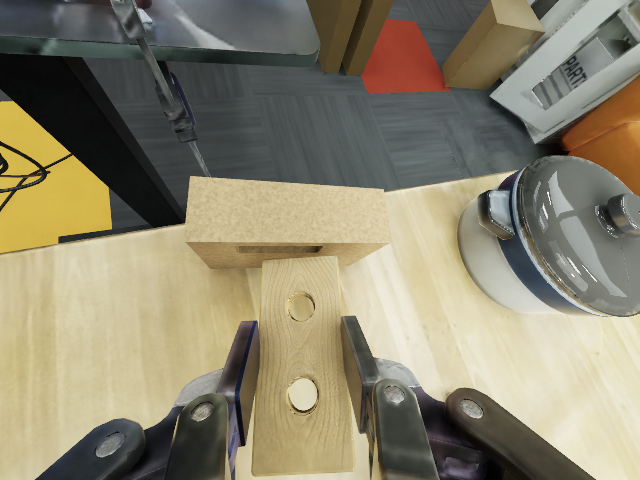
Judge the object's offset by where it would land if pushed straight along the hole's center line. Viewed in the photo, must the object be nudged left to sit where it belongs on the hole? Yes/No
Yes
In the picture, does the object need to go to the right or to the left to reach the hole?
It needs to go to the left.
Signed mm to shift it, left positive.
11 mm
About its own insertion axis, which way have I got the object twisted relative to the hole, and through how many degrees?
Counterclockwise, through 16 degrees.
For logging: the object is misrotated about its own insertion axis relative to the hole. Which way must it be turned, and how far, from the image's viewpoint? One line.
clockwise 16 degrees
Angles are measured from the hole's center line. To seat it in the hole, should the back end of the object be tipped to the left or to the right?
right
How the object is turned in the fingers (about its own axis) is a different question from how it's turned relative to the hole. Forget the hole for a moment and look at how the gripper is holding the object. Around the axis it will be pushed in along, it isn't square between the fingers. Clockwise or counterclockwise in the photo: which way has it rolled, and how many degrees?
counterclockwise, 6 degrees
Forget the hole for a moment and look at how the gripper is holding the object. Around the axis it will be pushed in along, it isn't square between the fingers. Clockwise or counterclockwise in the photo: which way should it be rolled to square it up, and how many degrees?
clockwise, 6 degrees
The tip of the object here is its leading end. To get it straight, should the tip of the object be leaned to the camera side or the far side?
Lean it 9° to the camera side.
